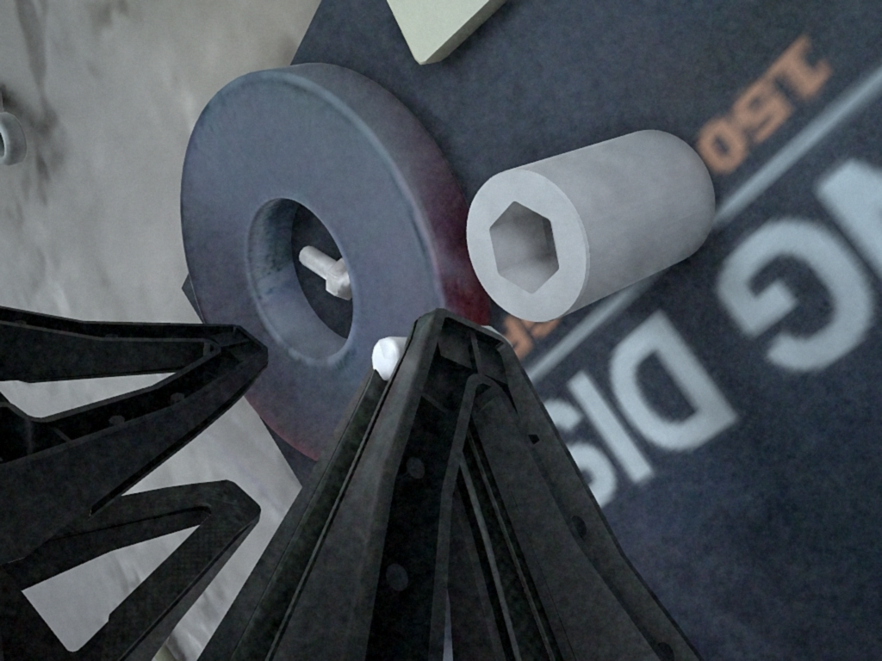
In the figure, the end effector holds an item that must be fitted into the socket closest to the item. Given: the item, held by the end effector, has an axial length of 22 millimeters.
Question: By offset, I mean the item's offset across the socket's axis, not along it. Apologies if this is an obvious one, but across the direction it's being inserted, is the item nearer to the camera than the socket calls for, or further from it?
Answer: further

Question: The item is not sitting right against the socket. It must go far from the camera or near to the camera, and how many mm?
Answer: Near to the camera, by 4.4 mm.

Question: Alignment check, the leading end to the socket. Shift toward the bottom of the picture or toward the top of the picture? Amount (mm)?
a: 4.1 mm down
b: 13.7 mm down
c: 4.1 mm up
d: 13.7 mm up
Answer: d

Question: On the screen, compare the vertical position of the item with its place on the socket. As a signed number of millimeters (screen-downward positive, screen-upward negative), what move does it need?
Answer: -13.7 mm

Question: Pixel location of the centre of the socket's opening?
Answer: (523, 248)

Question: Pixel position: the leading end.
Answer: (494, 359)

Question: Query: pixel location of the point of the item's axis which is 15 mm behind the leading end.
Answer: (419, 359)

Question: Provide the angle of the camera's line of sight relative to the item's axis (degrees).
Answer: 44

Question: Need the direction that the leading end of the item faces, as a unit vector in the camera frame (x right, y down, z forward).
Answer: [0.73, 0.01, 0.68]

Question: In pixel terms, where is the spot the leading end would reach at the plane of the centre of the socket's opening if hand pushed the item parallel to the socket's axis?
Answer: (539, 337)
